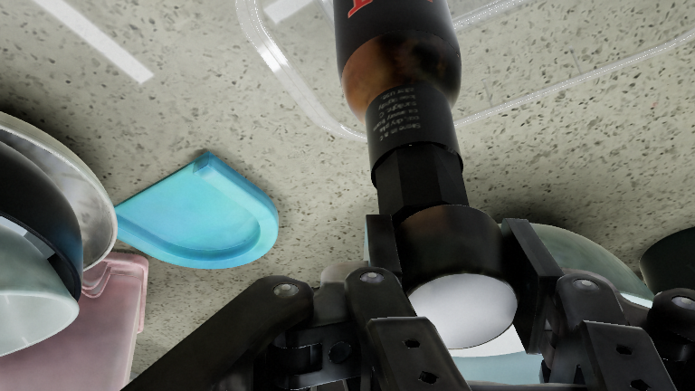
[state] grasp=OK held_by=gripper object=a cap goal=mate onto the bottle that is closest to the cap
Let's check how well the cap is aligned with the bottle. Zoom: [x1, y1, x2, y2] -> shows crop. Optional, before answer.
[290, 180, 500, 390]
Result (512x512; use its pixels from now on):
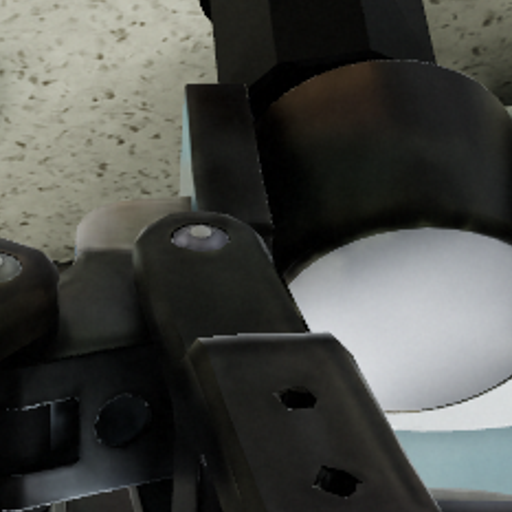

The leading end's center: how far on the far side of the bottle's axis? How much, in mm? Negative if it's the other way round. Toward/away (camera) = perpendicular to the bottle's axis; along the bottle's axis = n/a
+2

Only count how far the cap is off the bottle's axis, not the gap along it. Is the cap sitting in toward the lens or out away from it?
out

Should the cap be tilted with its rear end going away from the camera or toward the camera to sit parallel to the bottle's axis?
Away

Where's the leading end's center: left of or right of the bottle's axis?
Right
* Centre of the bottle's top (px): (332, 120)
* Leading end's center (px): (377, 163)
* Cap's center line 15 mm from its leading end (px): (394, 257)
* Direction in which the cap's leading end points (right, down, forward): [0.00, -0.64, 0.77]
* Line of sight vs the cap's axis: 45.4 degrees
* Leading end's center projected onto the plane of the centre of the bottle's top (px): (370, 124)
